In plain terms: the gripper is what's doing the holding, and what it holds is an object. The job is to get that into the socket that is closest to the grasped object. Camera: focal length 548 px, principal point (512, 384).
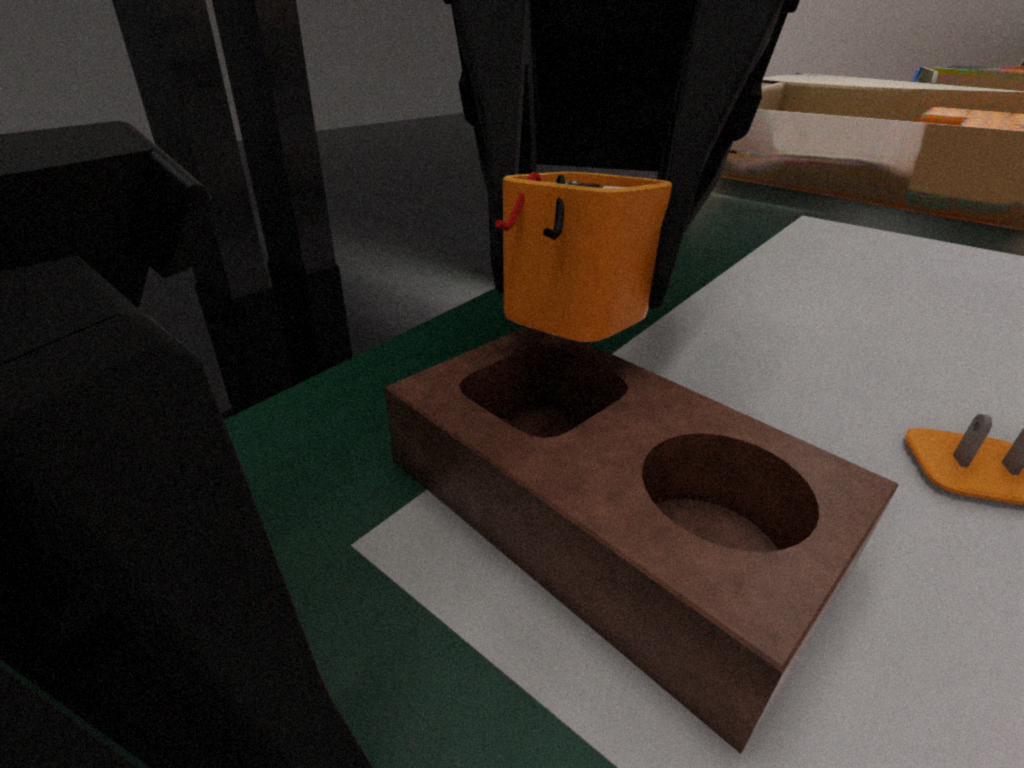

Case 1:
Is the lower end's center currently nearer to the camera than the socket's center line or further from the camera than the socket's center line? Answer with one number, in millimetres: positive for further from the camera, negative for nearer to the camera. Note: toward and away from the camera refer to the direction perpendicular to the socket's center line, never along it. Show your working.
Lower end at (575, 318), socket at (544, 385)
Gap along the axis ≈ 17.0 mm
Pushed straight in, it lands at (570, 374)
Its miss has a component of 13.3 px further from the camera
Scale that way ≈ 1.94 px/mm
Offset = 13.3 / 1.94 = 6.9 mm
Answer: 6.9
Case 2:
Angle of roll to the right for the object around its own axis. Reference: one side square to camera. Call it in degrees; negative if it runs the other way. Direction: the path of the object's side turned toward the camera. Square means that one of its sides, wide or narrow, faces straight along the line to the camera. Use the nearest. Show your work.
Across its lower end, its midline runs from (531, 306) to (625, 332)
Square to the camera, that would run from (520, 313) to (632, 323)
So it's rolled about 31° to the left
Answer: -31
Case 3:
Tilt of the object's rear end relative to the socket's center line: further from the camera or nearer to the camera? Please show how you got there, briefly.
If it were straight, the object would be seen about 65° from end-on
It's seen about 72° from end-on
Its rear end leans 72 - 65 = 7° further from the camera, so its lower end points nearer to the camera
Answer: Further
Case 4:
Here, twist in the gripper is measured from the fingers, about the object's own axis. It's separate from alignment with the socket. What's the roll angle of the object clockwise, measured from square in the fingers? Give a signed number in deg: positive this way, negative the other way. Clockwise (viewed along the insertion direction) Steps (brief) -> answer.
Across its lower end, its midline runs from (531, 306) to (625, 332)
Square in the fingers, that would run from (520, 313) to (632, 323)
So it's rolled about 29° clockwise
Answer: 29
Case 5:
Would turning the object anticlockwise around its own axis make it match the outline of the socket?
No
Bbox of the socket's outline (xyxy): [460, 345, 627, 437]
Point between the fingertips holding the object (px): (577, 287)
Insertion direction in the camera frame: [-0.02, 0.84, 0.54]
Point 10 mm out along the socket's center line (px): (546, 352)
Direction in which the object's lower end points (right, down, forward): [-0.04, 0.90, 0.43]
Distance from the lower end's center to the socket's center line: 9.7 mm
